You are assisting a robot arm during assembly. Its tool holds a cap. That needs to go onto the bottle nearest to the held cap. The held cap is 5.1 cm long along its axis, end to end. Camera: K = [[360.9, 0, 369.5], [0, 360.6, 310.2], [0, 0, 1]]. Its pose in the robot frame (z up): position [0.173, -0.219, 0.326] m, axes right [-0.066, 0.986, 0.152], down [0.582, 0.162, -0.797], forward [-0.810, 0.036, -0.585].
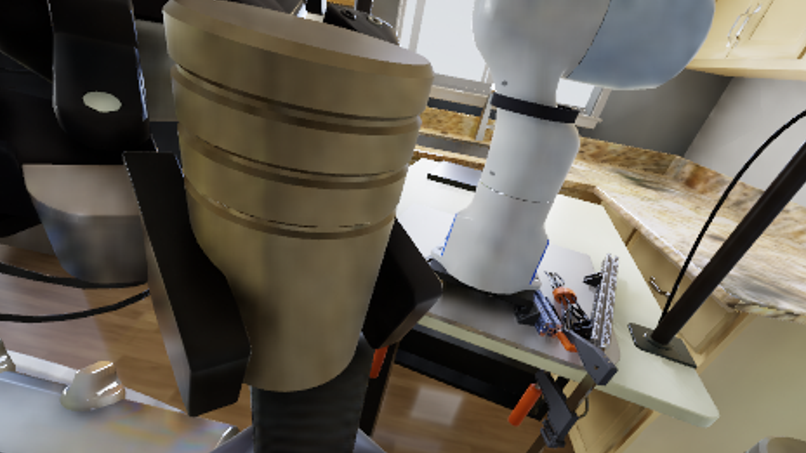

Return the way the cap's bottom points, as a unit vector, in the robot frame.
[-0.08, -0.06, -0.99]
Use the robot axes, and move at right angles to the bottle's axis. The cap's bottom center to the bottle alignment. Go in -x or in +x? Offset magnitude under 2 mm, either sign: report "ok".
-x
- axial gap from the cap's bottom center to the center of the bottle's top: 4.1 mm
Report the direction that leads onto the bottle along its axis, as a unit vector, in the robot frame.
[0.00, 0.00, -1.00]
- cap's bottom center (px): (285, 332)
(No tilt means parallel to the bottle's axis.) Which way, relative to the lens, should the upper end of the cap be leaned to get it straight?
Away from the lens
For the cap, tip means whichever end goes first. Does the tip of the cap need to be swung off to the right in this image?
Yes.
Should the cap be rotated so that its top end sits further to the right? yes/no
no
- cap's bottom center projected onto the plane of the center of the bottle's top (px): (285, 346)
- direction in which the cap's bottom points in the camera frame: [-0.21, 0.74, 0.64]
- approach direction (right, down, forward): [-0.15, 0.80, 0.58]
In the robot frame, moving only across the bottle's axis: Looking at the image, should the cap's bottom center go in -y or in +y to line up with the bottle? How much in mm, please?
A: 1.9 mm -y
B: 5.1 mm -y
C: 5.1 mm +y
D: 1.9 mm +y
C
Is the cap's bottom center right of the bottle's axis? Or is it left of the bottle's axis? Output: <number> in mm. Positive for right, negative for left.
-5.9
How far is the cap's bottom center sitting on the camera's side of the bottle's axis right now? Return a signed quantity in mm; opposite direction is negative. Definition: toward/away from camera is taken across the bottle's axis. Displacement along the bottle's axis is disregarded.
+4.1
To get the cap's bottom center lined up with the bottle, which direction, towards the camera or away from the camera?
away
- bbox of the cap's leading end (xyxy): [207, 286, 356, 392]
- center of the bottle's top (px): (313, 335)
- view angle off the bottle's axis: 49.2 degrees
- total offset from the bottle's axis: 7.2 mm
